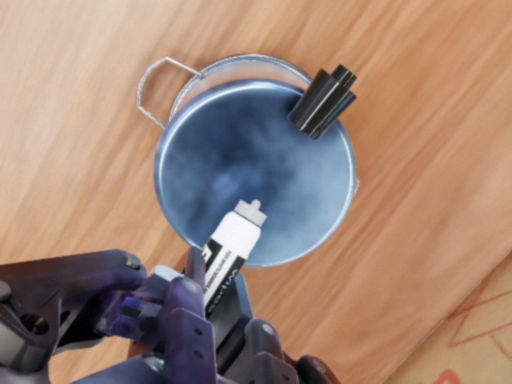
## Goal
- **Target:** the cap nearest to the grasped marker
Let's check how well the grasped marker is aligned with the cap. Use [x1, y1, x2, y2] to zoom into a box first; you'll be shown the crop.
[140, 70, 390, 320]
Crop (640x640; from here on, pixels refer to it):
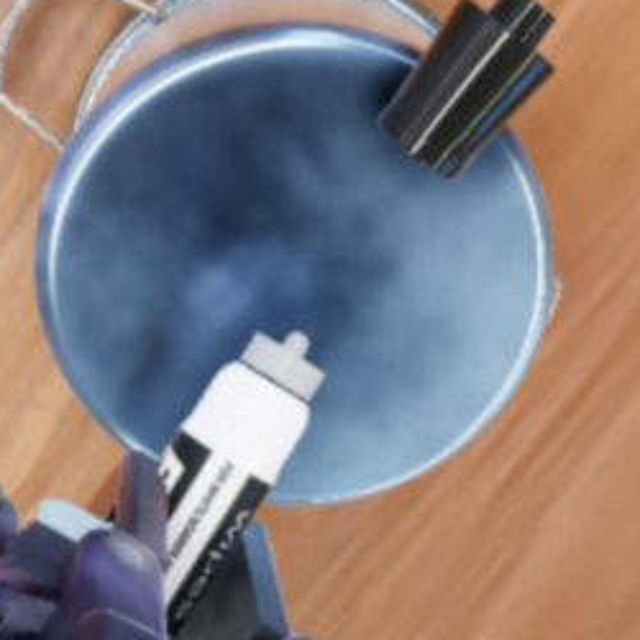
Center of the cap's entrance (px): (415, 150)
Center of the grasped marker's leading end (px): (303, 334)
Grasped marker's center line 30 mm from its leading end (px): (203, 493)
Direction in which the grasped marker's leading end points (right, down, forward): [0.53, -0.84, 0.07]
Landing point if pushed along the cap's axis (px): (434, 171)
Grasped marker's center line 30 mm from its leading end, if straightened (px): (197, 465)
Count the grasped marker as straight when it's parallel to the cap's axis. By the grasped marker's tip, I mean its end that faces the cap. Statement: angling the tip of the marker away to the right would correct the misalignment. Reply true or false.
true
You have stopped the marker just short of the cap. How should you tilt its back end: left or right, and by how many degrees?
Left, 7°
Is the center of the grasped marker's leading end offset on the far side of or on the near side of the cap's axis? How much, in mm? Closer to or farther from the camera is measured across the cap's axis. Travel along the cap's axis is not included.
Can't tell exactly from this view: somewhere between 14.0 mm to the near side and 1.0 mm to the near side. I'd look again from closer, or from another side.
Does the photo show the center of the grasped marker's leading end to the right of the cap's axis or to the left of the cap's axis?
Right
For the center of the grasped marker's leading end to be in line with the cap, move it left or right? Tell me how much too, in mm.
Left, 4.3 mm
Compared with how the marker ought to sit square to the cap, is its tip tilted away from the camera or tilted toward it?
Away from the camera
